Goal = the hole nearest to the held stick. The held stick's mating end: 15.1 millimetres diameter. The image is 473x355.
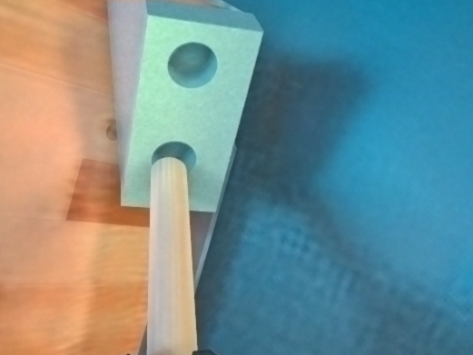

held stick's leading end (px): (168, 170)
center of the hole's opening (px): (174, 160)
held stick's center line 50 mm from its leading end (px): (168, 262)
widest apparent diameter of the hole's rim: 45 px
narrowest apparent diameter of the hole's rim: 37 px
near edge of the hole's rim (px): (171, 141)
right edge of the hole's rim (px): (196, 157)
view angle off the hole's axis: 35°
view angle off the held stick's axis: 40°
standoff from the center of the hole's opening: 0.0018 m
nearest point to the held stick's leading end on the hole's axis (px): (174, 162)
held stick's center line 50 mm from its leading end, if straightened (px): (179, 254)
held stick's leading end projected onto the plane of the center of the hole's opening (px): (168, 168)
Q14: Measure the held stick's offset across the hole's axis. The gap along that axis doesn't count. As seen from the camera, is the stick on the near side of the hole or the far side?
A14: far
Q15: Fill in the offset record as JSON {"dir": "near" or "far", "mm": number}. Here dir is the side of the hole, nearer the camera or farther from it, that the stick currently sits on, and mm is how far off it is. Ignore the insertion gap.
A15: {"dir": "far", "mm": 3.7}
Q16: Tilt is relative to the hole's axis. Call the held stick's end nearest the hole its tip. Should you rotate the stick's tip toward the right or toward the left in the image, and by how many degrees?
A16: Toward the left, 5°
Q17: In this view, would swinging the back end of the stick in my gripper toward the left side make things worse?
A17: Yes
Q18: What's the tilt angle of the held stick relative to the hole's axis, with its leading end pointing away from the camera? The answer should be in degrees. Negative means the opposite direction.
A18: -4
